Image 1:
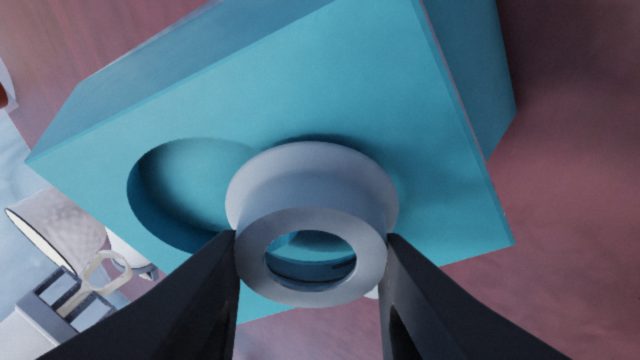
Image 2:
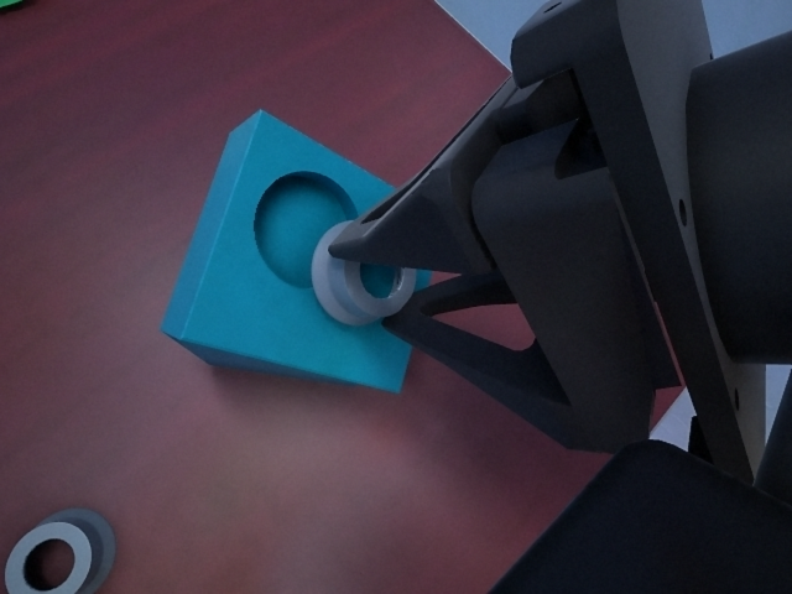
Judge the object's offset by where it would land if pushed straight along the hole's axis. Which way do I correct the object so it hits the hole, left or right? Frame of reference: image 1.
left
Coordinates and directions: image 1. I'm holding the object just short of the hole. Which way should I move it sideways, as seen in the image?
Left.
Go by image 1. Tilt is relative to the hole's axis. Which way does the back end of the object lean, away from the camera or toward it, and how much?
Toward the camera, 3.0 degrees.
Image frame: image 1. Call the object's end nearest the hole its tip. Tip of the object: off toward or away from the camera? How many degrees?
Away, 3.0°
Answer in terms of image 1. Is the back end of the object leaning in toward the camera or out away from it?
toward
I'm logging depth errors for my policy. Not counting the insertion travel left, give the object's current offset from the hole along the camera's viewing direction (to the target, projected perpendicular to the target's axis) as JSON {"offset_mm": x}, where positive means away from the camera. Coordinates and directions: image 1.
{"offset_mm": -6}
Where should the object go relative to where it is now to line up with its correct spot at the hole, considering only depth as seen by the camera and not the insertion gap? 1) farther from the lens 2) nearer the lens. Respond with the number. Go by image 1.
1
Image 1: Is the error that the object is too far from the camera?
No
